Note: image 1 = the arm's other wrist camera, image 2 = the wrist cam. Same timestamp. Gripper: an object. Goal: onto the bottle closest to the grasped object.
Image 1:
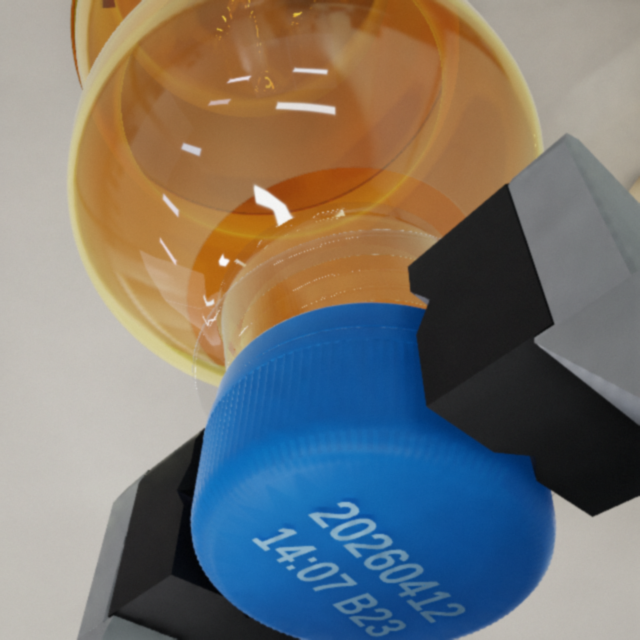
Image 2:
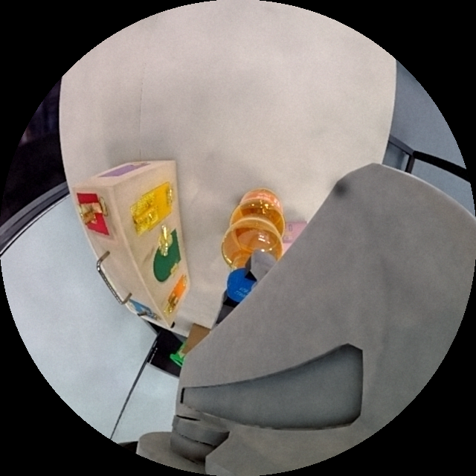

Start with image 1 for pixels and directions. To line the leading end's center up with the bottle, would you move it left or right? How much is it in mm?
0 mm
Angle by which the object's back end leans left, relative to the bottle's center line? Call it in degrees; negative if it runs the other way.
11
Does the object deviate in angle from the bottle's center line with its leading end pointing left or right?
right
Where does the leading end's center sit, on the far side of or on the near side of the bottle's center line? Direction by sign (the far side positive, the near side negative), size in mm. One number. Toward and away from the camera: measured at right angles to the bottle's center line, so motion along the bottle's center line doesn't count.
0
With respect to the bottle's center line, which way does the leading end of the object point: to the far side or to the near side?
far side
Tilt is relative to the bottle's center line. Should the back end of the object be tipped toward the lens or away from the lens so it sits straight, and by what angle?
Away from the lens, 6°
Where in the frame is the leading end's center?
(370, 423)
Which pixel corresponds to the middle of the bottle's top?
(363, 390)
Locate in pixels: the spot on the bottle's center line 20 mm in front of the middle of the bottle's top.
(417, 587)
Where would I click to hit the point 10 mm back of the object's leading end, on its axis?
(370, 516)
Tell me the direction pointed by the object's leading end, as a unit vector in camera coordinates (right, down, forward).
[0.06, -0.62, 0.78]
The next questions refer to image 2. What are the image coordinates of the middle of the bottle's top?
(245, 275)
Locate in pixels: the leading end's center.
(245, 279)
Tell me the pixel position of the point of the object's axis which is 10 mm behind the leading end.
(245, 289)
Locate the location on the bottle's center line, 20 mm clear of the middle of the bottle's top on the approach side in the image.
(240, 294)
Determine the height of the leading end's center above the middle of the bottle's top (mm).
4
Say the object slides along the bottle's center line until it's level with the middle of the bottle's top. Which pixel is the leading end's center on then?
(246, 275)
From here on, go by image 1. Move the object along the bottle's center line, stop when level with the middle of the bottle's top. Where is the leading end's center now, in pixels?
(360, 388)
